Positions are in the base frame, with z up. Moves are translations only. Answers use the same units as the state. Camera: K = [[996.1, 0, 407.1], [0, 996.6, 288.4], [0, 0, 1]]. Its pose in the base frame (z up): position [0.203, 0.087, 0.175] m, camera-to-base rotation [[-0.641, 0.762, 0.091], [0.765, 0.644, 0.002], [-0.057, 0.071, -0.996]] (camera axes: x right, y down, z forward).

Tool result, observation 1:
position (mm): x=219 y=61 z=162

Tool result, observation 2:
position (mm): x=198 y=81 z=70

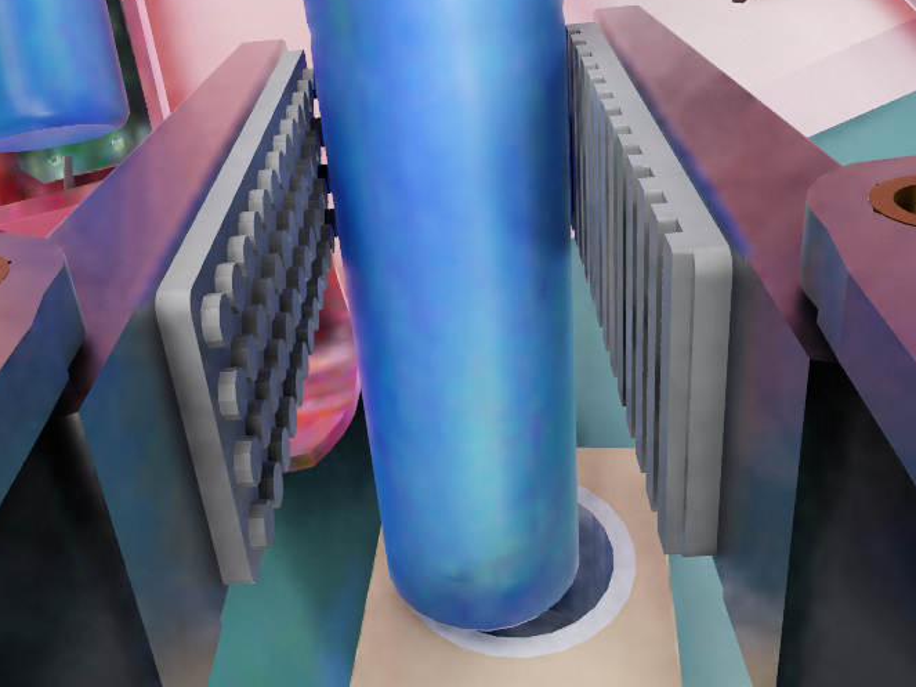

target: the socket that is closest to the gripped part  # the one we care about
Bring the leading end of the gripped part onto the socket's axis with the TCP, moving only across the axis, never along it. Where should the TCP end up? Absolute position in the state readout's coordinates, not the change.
x=194 y=83 z=68

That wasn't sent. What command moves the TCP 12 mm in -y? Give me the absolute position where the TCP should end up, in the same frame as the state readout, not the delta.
x=198 y=69 z=70
